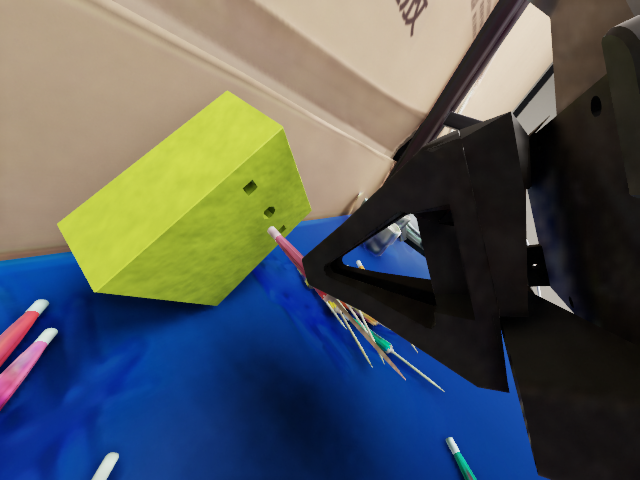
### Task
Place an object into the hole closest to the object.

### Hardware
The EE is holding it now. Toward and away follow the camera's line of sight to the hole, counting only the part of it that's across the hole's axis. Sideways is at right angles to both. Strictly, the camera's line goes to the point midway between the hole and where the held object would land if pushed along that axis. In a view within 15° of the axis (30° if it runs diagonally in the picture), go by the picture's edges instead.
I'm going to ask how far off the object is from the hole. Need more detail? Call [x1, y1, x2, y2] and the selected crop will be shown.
[210, 190, 310, 290]
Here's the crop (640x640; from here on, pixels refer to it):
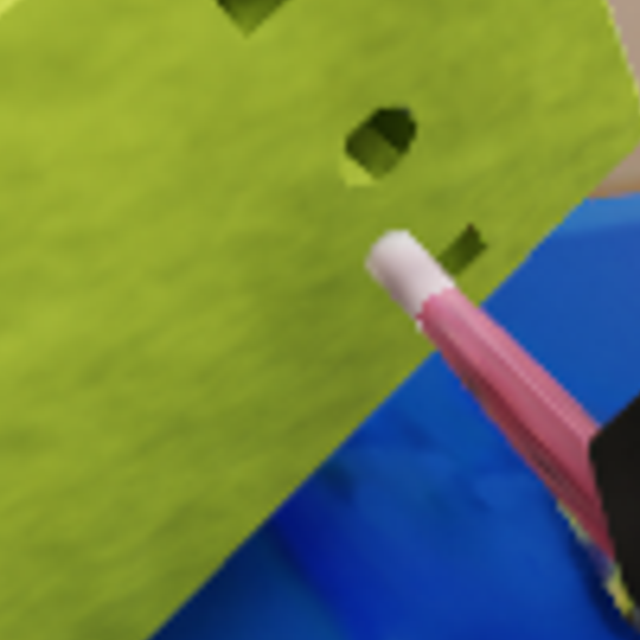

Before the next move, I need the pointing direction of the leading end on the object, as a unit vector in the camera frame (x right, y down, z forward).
[-0.67, -0.68, 0.29]

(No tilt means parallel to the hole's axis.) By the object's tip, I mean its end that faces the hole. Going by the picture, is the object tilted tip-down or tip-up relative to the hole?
tip-up

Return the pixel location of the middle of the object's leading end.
(383, 245)

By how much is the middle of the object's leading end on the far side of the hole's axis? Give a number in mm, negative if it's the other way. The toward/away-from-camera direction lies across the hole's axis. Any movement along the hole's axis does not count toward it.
-3.6

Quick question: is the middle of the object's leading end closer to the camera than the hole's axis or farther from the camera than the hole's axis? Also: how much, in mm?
3.6 mm closer

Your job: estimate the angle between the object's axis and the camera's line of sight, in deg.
62

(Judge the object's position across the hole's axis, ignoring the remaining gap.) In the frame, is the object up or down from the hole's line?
It's down from the line in the frame.

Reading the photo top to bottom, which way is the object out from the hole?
Toward the bottom

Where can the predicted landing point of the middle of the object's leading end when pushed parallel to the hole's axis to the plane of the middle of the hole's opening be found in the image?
(313, 182)

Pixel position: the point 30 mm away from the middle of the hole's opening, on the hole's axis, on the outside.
(592, 334)

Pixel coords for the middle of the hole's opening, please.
(378, 146)
